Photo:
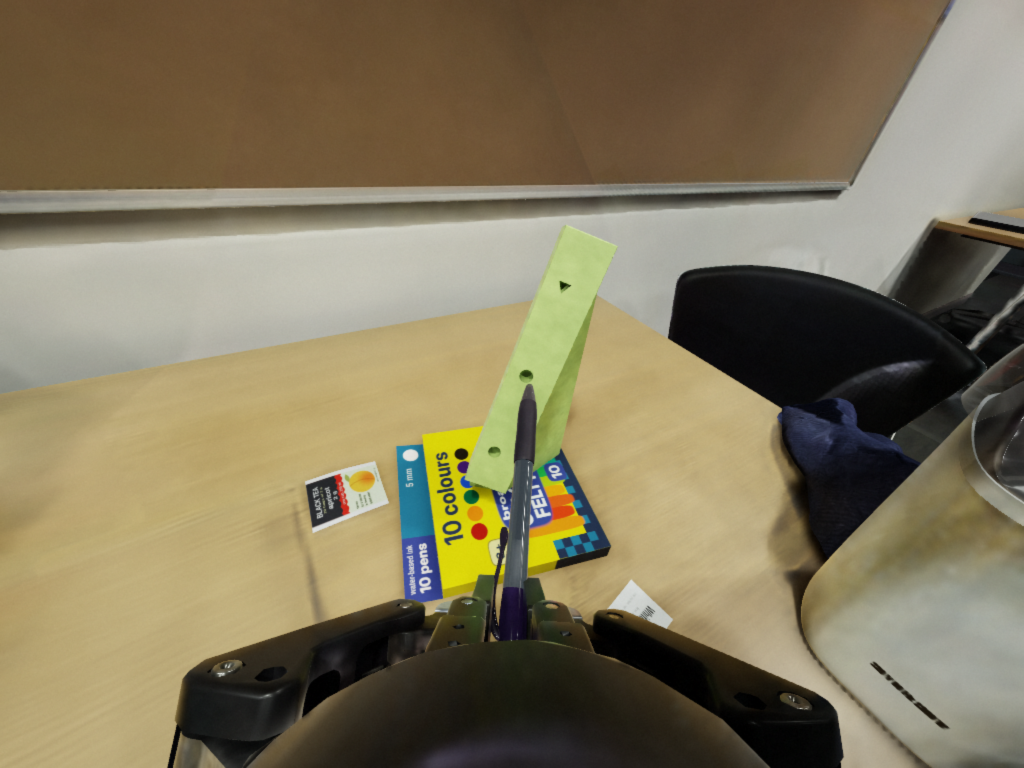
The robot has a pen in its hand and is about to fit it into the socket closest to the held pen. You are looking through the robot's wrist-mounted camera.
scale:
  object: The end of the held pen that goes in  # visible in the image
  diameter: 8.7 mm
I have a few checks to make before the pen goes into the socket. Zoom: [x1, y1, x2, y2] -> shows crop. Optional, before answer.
[470, 320, 590, 440]
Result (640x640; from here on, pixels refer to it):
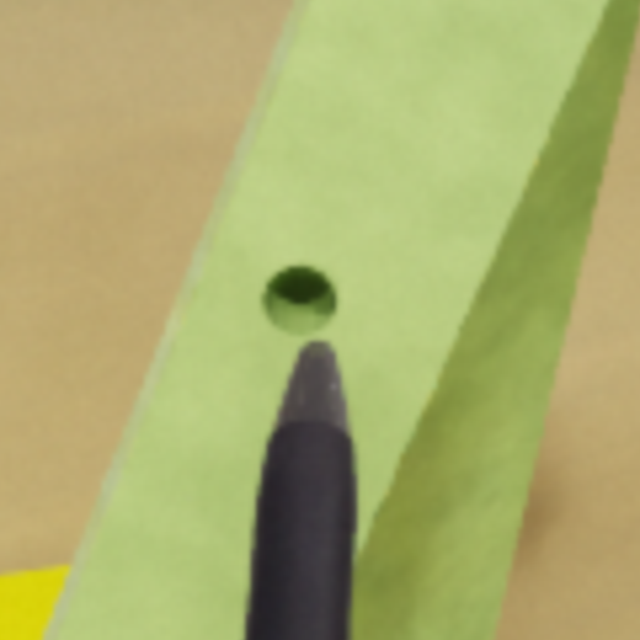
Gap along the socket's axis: 32.4 mm
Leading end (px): (317,349)
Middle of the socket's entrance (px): (299,300)
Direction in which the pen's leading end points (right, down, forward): [0.09, -0.76, 0.64]

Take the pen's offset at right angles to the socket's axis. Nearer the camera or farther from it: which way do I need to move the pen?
Farther from it.

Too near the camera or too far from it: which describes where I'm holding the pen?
Too near the camera.
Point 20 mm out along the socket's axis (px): (298,355)
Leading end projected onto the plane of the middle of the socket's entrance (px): (318,261)

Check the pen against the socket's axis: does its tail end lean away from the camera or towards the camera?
Away

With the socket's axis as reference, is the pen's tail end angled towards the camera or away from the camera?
Away
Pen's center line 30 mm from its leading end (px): (300,568)
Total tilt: 29 degrees
